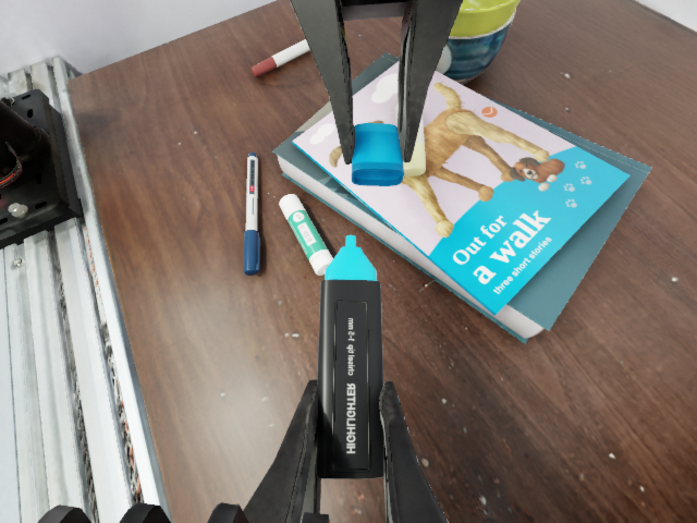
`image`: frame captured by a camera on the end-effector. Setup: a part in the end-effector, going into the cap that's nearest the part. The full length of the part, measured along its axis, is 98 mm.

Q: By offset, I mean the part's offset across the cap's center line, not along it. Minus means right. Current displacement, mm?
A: 14.2 mm
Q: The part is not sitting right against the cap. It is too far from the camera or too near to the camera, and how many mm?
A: Too far from the camera, by 2.7 mm.
